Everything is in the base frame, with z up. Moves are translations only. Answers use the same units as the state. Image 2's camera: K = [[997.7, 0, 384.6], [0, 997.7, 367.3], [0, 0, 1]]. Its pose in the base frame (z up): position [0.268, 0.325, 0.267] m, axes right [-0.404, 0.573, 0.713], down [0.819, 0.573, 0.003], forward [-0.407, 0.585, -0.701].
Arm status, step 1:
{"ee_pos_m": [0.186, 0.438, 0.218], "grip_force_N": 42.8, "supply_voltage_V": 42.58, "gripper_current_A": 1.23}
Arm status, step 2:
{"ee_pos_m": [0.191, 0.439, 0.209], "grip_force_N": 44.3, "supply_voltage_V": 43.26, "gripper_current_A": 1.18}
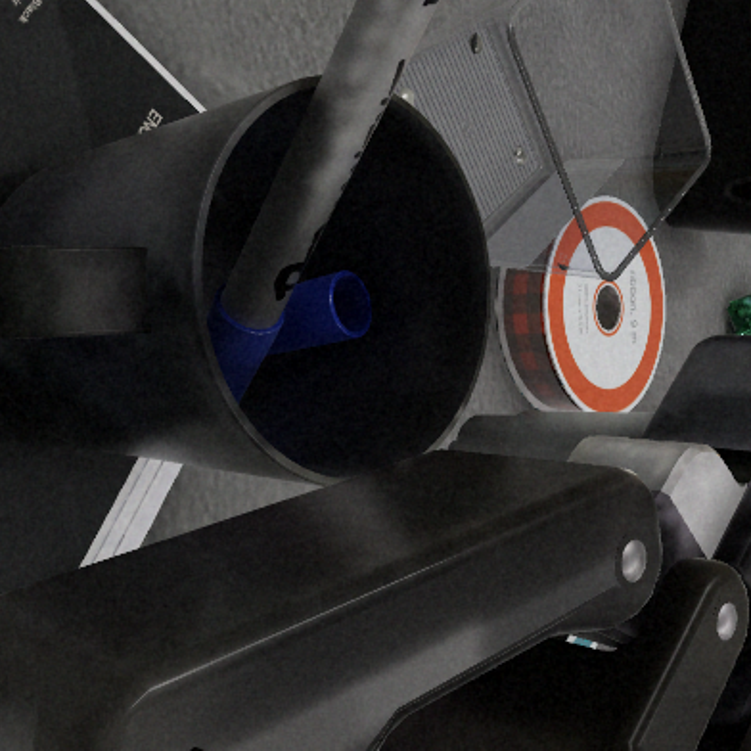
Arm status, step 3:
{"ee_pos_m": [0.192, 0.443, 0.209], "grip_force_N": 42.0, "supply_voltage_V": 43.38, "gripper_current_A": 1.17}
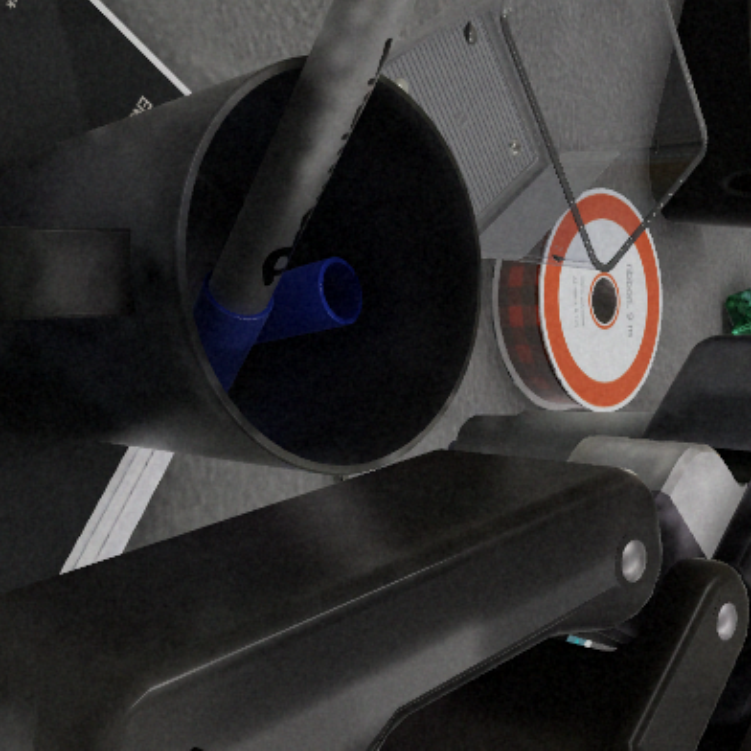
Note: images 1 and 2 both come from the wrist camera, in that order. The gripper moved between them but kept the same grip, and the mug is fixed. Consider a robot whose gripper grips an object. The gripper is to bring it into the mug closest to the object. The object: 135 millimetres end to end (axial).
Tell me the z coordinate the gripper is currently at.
0.209 m
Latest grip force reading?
42.0 N
